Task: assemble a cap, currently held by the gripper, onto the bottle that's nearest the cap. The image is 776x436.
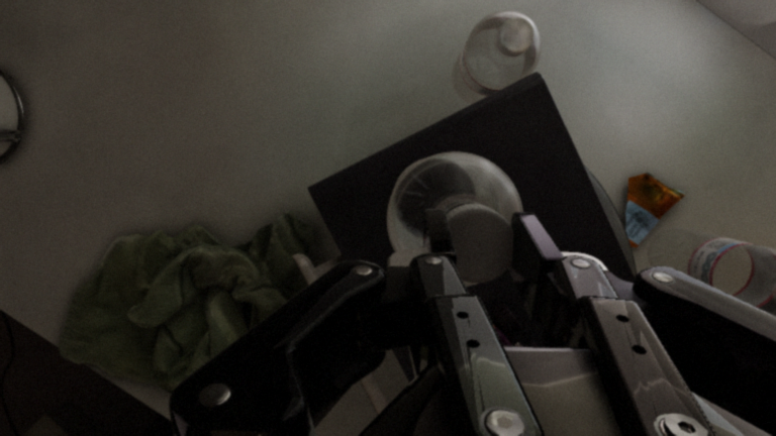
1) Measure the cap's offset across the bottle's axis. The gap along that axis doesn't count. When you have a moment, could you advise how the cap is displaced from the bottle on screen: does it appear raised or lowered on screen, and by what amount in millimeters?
Lowered, 2 mm

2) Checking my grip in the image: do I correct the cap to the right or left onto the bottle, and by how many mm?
Left, 1 mm
